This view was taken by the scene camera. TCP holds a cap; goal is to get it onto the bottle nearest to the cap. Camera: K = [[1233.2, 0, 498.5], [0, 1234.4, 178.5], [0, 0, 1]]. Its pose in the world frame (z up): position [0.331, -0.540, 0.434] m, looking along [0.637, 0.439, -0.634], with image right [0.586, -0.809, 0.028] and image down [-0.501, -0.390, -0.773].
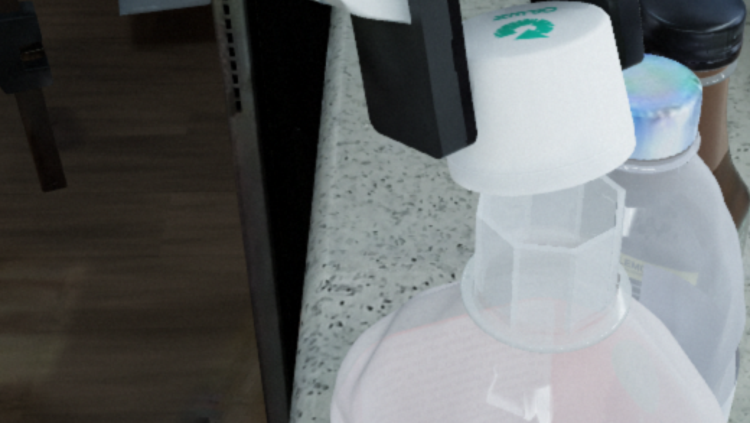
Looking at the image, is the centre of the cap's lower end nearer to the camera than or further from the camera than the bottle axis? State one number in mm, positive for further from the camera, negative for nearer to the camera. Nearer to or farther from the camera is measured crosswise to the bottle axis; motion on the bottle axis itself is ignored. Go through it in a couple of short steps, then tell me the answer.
Lower end at (542, 155), bottle at (552, 202)
Gap along the axis ≈ 10.4 mm
Pushed straight on, it lands at (539, 201)
Its miss has a component of 0.4 px further from the camera
Scale that way ≈ 3.61 px/mm
Offset = 0.4 / 3.61 = 0.1 mm
Final answer: 0.1
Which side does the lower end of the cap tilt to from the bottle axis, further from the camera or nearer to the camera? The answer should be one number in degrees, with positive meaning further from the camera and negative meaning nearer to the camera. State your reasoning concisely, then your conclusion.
If it were straight, the cap would be seen about 52° from end-on
It's seen about 67° from end-on
Its top leans 67 - 52 = 15° further from the camera, so its lower end points nearer to the camera
Final answer: -15
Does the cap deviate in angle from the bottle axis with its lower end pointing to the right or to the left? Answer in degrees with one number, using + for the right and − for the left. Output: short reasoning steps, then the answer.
Lower end at (542, 155)
20 mm back along its center line: (521, 47)
If it were straight, that would be at (548, 59)
The difference has a component of 27.6 px to the left
At about 6.04 px/mm, that's 27.6 / 6.04 = 4.6 mm
Its top leans asin(4.6 / 20) = 13° that way, so its lower end points to the right
Final answer: 13
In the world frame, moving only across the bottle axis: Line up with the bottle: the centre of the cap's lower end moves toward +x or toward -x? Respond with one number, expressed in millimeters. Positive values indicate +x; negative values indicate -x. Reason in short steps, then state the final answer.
Move to the right ≈ 2.3 mm, along [0.53, -0.85, 0.00]
Move further from the camera ≈ -0.1 mm, along [0.85, 0.53, 0.00]
x: 2.3 × 0.53 + -0.1 × 0.85 = 1.1 mm
Final answer: 1.1
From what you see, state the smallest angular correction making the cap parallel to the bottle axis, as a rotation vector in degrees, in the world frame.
[19, -5, 0]
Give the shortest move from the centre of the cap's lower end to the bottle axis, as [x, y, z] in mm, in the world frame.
[1.1, -2.0, 0.0]
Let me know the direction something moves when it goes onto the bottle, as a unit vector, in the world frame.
[0.00, 0.00, -1.00]
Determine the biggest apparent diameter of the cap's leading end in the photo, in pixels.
188 px
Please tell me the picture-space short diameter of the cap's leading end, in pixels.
73 px
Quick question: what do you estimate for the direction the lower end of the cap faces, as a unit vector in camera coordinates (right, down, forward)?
[0.18, 0.90, 0.40]
